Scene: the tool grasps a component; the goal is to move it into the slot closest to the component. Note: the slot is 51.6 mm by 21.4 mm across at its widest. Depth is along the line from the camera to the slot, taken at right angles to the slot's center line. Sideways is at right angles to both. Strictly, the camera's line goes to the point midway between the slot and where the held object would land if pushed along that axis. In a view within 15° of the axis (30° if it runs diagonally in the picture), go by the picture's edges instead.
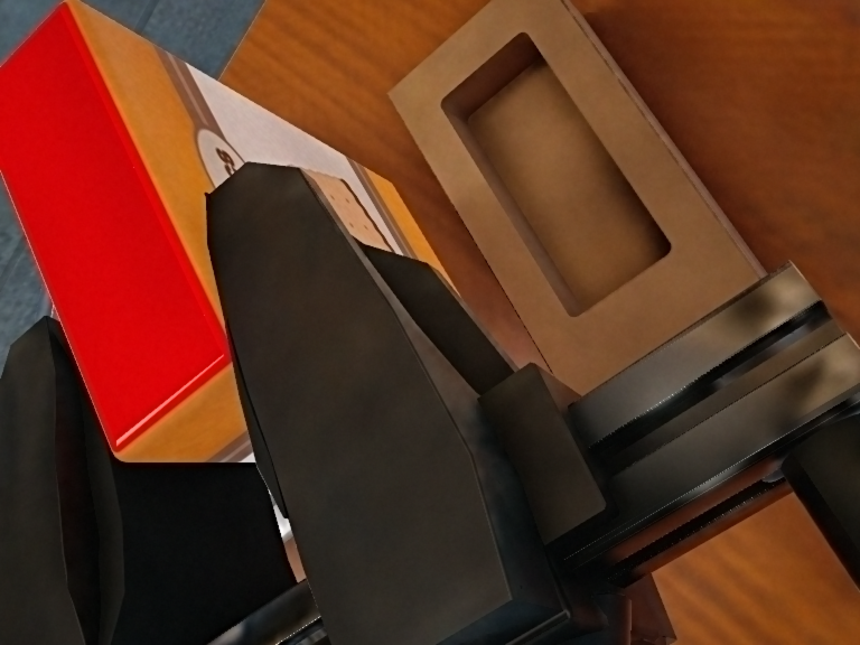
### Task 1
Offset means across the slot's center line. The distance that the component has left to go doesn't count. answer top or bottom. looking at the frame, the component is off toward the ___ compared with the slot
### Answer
bottom
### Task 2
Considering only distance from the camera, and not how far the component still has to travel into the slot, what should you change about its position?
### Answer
Move it closer to the camera
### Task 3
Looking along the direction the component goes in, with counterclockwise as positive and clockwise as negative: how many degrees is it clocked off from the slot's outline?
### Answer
2°
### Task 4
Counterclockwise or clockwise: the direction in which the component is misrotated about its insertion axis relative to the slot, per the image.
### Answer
counterclockwise
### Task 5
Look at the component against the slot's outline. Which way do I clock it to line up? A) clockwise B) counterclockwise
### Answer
A
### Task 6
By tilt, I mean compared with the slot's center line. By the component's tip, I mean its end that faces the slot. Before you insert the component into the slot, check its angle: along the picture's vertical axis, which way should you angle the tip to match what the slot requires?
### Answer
Up
